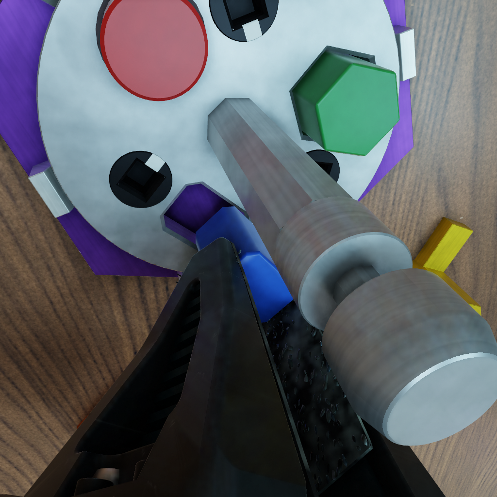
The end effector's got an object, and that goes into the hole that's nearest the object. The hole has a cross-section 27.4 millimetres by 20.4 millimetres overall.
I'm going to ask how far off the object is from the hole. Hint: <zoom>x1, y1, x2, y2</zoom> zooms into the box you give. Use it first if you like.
<zoom>120, 130, 330, 340</zoom>
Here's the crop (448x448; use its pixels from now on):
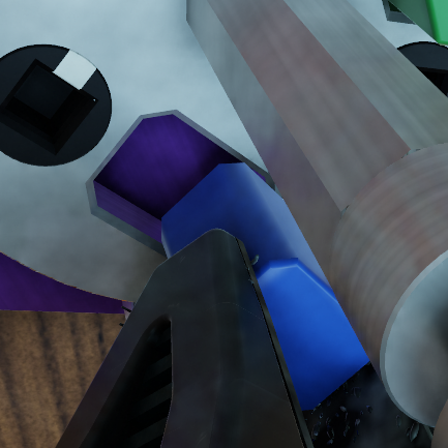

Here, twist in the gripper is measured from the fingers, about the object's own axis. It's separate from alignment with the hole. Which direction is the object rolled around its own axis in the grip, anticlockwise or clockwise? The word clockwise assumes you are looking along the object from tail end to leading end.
clockwise

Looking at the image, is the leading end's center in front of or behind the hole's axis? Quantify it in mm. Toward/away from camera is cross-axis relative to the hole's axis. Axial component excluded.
behind, 9.2 mm

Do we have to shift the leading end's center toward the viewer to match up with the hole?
yes

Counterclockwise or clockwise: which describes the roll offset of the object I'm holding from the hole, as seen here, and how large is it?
Clockwise, 8°.

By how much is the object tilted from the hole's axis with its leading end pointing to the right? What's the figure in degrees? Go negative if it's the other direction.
-1

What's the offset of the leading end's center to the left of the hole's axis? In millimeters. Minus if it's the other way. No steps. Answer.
-6.4

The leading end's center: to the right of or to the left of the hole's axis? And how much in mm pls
right, 6.4 mm

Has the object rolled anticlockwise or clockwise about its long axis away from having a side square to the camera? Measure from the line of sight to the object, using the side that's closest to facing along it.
anticlockwise
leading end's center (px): (240, 233)
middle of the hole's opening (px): (184, 195)
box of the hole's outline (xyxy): [90, 114, 272, 267]
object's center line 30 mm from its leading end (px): (289, 335)
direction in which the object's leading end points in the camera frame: [-0.27, -0.51, 0.82]
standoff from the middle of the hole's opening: 3.1 mm
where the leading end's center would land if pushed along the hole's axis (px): (236, 223)
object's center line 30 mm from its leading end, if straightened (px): (286, 339)
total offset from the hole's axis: 11.2 mm
